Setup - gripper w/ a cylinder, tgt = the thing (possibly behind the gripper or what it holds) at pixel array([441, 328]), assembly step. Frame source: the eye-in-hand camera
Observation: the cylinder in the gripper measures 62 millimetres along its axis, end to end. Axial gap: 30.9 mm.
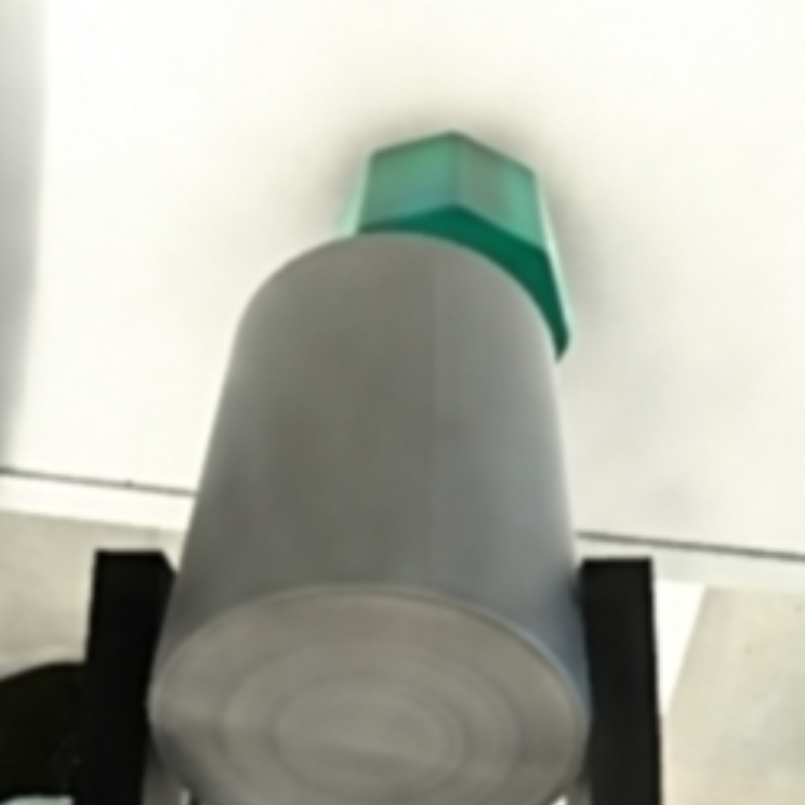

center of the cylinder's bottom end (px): (392, 370)
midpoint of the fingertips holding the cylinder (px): (376, 563)
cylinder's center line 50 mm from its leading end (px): (374, 654)
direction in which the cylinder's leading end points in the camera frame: [0.12, -0.64, 0.76]
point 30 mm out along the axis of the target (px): (438, 424)
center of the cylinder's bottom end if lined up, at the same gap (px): (438, 427)
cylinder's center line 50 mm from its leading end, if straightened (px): (367, 605)
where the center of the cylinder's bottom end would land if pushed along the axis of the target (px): (401, 278)

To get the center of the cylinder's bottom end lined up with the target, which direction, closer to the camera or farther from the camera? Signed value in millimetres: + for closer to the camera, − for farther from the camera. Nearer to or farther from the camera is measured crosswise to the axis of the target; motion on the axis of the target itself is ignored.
-8.2

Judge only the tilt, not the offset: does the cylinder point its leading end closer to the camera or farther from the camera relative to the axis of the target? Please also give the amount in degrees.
closer, 7.8°
